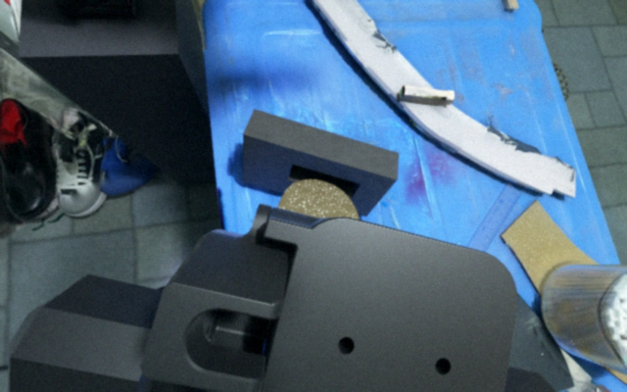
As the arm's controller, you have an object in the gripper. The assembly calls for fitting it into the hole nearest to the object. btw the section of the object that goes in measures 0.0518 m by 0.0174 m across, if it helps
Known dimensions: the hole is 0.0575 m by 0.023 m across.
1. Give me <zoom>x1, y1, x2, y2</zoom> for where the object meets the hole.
<zoom>250, 110, 370, 230</zoom>
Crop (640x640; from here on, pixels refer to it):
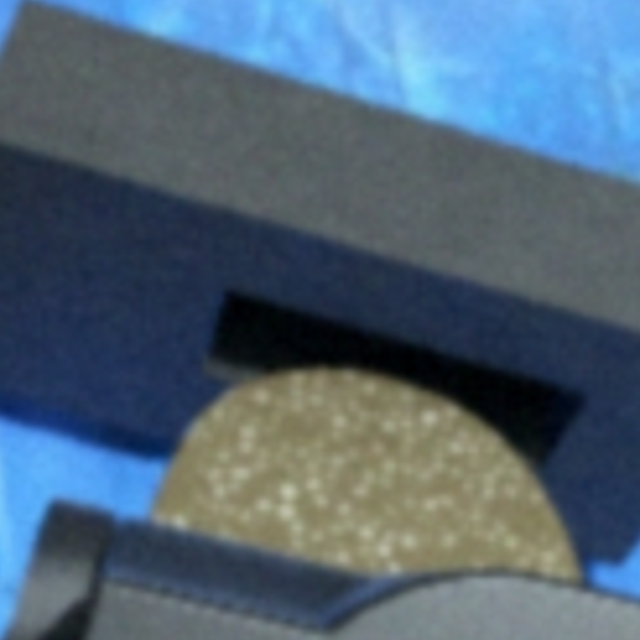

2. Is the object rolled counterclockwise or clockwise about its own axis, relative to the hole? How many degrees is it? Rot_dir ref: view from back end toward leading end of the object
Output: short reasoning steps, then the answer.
Across its leading end, its midline runs from (320, 392) to (444, 428)
Matched to the hole, that would run from (320, 392) to (444, 428)
So it's rolled about 0°
Answer: 0°

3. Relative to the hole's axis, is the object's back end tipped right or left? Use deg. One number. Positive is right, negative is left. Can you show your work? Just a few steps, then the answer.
Leading end at (382, 410)
20 mm back along its center line: (361, 514)
If it were straight, that would be at (360, 519)
The difference has a component of 0.4 px right
At about 6.79 px/mm, that's 0.4 / 6.79 = 0.1 mm
Its back end leans asin(0.1 / 20) = 0° that way
Answer: 0

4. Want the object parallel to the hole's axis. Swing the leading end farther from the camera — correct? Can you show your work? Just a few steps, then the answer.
Leading end at (382, 410)
20 mm back along its center line: (361, 514)
If it were straight, that would be at (360, 519)
The difference has a component of 4.5 px closer to the camera
At about 3.49 px/mm, that's 4.5 / 3.49 = 1.3 mm
Its back end leans asin(1.3 / 20) = 4° that way, so its leading end points farther from the camera
Answer: No
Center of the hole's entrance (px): (388, 384)
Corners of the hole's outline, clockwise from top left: (221, 288), (590, 395), (539, 471), (199, 374)
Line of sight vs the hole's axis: 54°
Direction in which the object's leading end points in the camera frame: [0.17, -0.78, 0.60]
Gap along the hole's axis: 3.9 mm
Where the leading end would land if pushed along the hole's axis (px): (387, 390)
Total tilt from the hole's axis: 4°
